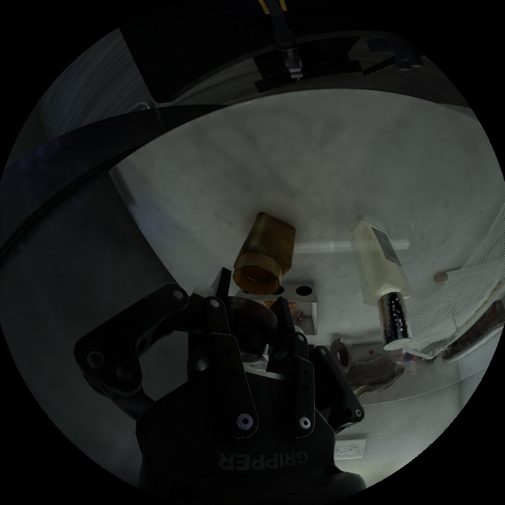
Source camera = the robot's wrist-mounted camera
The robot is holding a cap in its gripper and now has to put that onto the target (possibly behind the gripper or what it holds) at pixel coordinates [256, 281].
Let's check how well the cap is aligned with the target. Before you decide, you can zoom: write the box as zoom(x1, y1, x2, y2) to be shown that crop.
zoom(180, 260, 300, 380)
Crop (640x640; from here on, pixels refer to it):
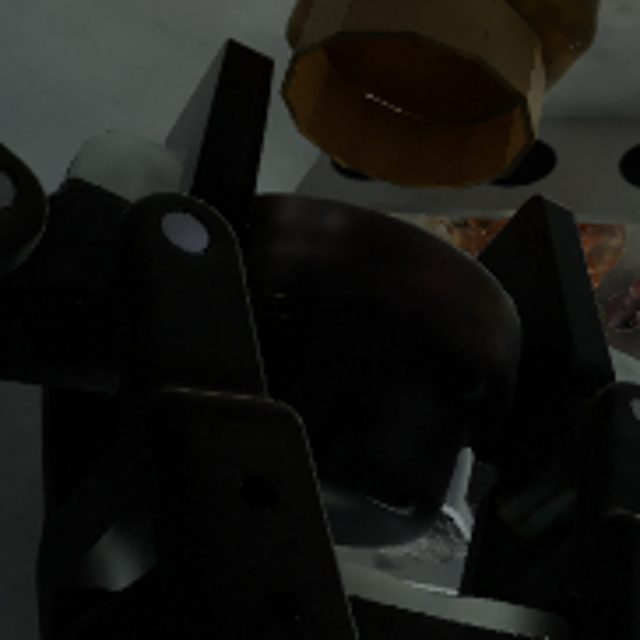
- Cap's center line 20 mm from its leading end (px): [310, 422]
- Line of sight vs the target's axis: 54°
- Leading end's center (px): [350, 289]
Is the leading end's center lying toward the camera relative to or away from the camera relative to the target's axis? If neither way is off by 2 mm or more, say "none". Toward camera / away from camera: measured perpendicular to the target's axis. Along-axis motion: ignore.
none
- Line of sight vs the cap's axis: 60°
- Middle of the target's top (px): [406, 117]
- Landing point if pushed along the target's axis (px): [399, 116]
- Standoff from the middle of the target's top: 29.5 mm
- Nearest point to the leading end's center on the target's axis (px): [357, 291]
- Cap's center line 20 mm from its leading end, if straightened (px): [310, 427]
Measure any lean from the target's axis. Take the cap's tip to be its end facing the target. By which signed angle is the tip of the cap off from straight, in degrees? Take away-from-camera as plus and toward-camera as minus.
+5°
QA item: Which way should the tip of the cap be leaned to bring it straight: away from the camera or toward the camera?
The tip should be leaned 5° toward the camera.
